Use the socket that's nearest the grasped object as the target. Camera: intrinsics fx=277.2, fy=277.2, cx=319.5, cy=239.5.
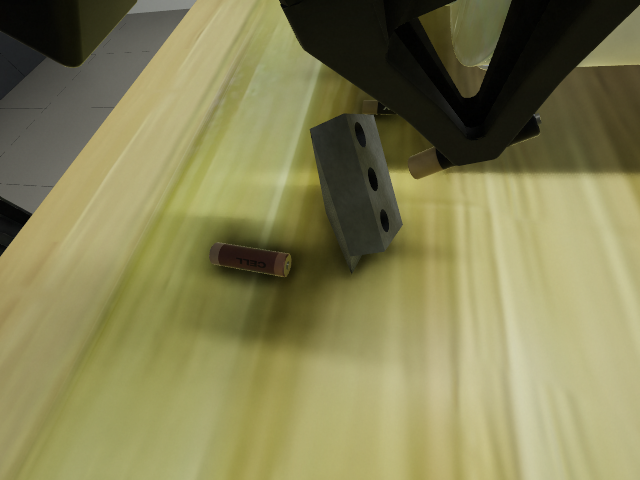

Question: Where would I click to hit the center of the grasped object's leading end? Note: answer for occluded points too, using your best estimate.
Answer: (412,168)

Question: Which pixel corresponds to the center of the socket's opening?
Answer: (373,179)

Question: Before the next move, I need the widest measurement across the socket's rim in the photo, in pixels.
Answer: 25

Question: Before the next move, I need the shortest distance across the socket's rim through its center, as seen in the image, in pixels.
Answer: 8

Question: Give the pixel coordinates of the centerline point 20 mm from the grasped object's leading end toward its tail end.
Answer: (461,149)

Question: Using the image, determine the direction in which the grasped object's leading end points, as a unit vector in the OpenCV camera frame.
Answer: [-0.72, 0.20, 0.67]

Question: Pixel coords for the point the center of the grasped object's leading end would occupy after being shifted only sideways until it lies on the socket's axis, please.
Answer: (414,167)

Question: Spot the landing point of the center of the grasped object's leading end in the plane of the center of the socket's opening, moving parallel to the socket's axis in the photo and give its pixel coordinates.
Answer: (369,181)

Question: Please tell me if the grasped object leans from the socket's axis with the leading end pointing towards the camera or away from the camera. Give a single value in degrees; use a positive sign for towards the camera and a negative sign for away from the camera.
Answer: -9.1

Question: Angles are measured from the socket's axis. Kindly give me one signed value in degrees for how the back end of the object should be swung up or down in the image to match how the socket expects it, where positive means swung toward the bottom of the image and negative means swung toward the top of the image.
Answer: +5.4°

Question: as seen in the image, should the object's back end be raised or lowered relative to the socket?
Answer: it should be lowered.

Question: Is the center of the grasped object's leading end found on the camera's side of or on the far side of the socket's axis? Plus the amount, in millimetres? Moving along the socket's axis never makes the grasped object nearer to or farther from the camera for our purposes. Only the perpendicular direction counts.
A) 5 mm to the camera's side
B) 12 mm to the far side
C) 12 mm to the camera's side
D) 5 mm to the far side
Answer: A

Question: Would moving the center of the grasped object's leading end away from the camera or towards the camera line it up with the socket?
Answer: Away

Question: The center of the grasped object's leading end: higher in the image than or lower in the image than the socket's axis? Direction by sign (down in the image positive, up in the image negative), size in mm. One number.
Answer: 0

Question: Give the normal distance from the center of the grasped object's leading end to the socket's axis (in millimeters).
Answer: 5

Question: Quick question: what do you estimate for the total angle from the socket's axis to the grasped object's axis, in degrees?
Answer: 10.5
